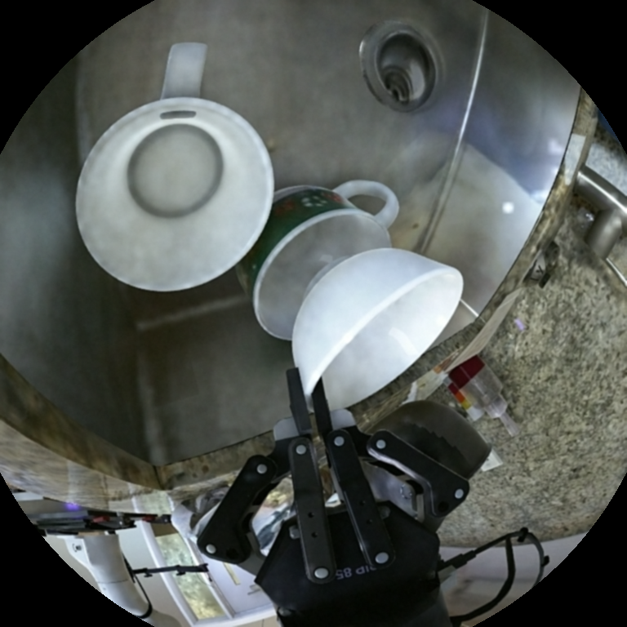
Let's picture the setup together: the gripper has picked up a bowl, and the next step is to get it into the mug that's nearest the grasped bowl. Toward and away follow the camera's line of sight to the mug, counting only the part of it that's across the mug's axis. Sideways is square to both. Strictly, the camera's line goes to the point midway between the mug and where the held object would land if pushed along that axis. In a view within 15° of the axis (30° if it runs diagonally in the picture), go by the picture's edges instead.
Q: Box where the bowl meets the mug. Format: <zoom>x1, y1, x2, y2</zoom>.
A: <zoom>210, 180, 470, 440</zoom>
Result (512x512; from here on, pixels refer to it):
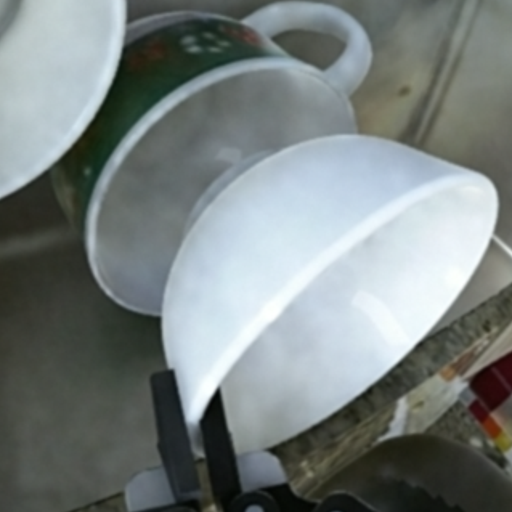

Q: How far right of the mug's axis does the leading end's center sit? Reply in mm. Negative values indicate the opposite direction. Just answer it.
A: 1.6

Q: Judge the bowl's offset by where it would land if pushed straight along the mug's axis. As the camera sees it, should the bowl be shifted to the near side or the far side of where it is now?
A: the near side

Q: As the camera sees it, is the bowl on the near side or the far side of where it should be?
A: the far side

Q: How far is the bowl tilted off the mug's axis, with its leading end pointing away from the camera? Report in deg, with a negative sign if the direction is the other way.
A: 0
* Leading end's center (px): x=253, y=217
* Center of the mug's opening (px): x=239, y=208
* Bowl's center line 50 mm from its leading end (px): x=335, y=309
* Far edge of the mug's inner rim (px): x=287, y=262
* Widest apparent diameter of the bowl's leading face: 163 px
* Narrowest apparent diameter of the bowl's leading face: 96 px
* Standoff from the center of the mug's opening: 3.3 mm
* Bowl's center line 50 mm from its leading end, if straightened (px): x=334, y=311
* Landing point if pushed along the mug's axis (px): x=249, y=212
